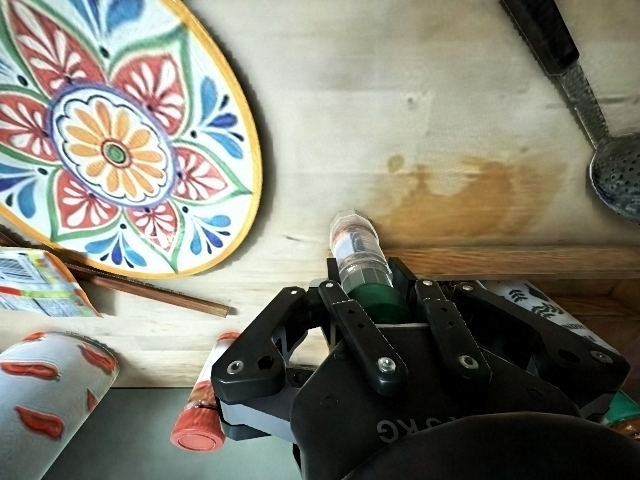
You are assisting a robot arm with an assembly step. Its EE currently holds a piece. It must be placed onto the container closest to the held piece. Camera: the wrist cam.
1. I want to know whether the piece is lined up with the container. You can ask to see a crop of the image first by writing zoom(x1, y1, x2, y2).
zoom(330, 240, 440, 350)
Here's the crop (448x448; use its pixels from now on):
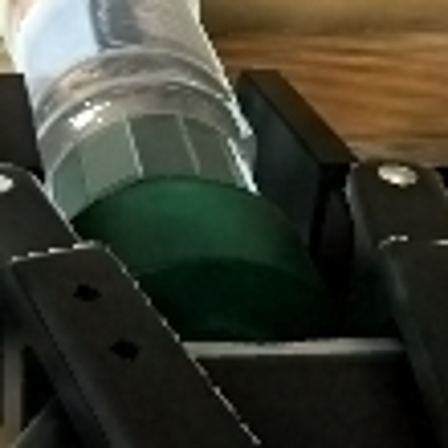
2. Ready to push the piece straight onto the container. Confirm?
No. Shift the piece 2.3 mm away from the camera. Then push it straight on.
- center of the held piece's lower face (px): [170, 277]
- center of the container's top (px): [163, 252]
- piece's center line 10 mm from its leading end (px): [184, 331]
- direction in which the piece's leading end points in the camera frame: [0.00, -0.50, 0.87]
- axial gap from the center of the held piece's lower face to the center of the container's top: 7.5 mm
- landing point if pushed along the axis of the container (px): [160, 242]
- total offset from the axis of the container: 2.4 mm
